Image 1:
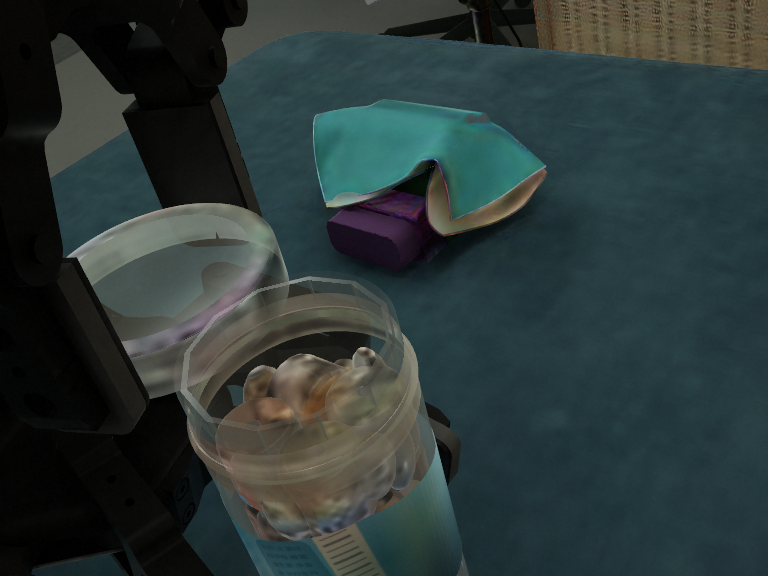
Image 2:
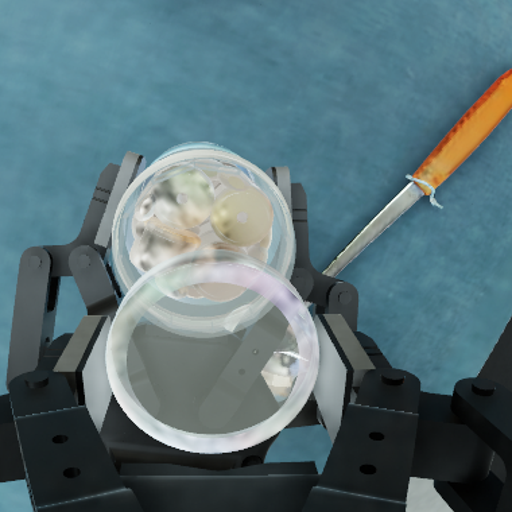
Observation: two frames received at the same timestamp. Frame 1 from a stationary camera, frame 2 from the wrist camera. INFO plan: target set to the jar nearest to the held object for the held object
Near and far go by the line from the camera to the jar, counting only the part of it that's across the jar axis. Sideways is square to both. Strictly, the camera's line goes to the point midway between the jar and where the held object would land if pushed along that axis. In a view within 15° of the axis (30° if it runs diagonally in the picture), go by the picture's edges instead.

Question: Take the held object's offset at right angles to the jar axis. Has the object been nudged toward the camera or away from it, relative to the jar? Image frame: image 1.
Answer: Away from it
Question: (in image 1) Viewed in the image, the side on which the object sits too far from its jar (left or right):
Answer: Left
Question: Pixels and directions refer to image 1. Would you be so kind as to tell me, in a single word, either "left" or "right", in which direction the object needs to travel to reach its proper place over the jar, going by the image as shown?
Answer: right
